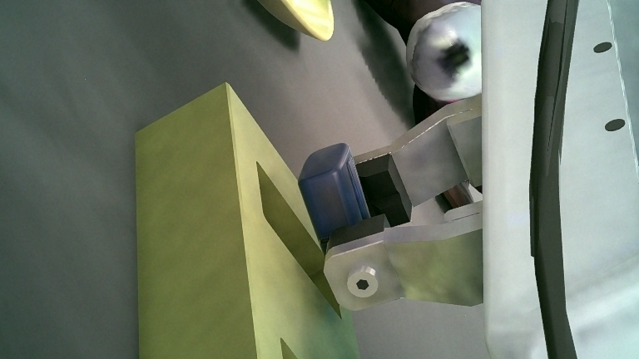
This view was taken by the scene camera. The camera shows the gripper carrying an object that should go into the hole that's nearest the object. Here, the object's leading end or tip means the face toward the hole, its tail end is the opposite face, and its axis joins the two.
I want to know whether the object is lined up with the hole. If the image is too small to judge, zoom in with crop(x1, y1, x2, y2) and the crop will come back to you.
crop(140, 49, 450, 359)
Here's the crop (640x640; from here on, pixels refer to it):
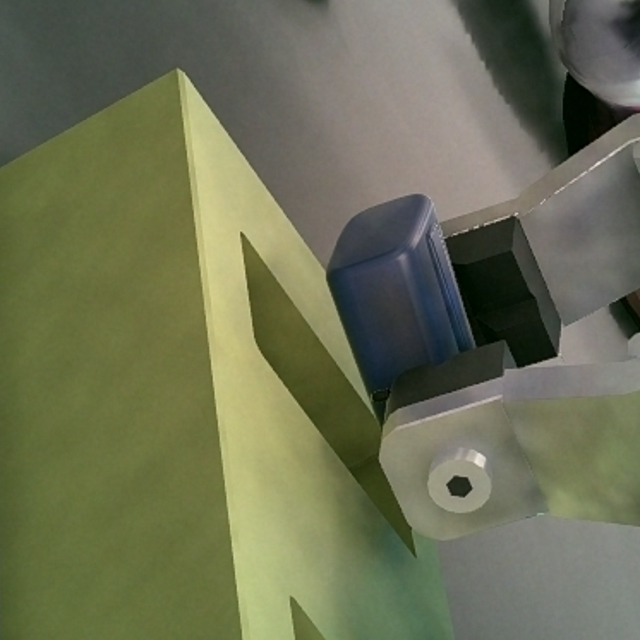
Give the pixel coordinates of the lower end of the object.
(374, 373)
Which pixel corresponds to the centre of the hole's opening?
(328, 396)
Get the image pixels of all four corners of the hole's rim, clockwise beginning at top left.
(239, 227), (394, 442), (418, 567), (255, 345)
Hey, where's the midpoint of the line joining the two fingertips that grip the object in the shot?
(407, 386)
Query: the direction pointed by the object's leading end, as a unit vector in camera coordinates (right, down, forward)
[-0.94, 0.25, 0.24]
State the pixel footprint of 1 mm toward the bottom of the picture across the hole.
7.5
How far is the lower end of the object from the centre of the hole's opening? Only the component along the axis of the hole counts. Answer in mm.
7 mm
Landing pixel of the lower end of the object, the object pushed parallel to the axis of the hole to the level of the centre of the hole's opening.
(329, 398)
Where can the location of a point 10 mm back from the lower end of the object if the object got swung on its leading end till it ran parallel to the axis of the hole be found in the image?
(440, 338)
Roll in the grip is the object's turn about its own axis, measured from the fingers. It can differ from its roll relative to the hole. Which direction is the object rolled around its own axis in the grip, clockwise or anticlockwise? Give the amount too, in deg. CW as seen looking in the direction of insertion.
9.1° clockwise
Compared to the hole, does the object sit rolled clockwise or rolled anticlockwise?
clockwise
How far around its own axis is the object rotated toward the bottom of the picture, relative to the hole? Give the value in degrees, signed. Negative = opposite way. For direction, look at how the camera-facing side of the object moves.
-15.9
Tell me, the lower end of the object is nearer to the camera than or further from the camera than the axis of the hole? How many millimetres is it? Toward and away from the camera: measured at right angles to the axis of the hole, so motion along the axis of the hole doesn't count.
0 mm
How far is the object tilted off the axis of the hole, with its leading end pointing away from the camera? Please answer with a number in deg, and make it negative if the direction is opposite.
2.7
